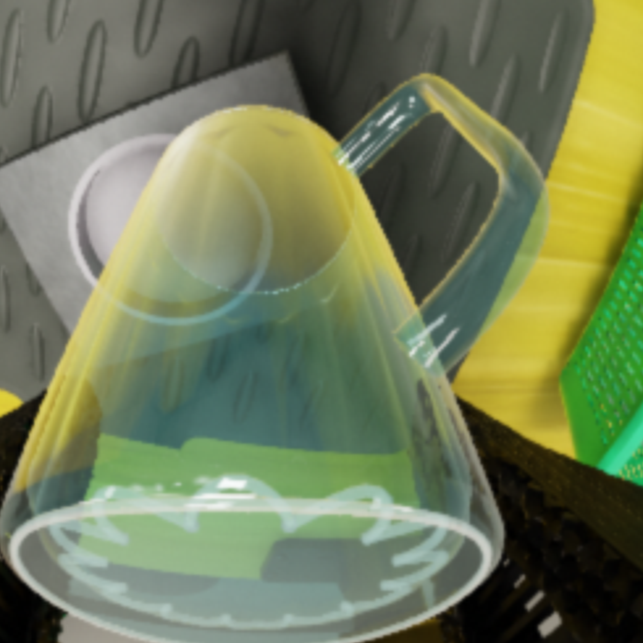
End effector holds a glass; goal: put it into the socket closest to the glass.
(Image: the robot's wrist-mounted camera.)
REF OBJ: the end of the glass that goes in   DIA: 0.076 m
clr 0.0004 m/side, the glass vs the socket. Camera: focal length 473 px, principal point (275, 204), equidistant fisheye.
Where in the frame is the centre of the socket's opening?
(167, 238)
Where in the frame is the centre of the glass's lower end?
(254, 208)
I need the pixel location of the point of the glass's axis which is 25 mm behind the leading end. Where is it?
(253, 242)
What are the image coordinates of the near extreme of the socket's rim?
(183, 145)
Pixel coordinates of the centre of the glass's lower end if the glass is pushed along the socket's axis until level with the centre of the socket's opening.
(254, 198)
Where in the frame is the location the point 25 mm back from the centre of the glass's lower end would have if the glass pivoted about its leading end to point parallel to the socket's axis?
(255, 237)
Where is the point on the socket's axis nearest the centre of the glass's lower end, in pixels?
(163, 249)
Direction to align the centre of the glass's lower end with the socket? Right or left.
Left
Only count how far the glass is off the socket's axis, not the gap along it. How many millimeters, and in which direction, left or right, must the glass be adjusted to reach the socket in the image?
30.3 mm, left
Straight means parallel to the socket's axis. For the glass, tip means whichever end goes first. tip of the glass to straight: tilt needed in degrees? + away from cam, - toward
+4°
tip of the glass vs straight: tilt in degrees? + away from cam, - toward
-4°
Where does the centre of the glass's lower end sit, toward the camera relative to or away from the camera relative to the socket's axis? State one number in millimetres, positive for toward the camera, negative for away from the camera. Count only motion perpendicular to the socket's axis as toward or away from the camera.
23.4
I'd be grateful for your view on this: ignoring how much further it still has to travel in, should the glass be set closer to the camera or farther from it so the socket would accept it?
farther
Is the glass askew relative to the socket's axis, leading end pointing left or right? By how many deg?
0 degrees
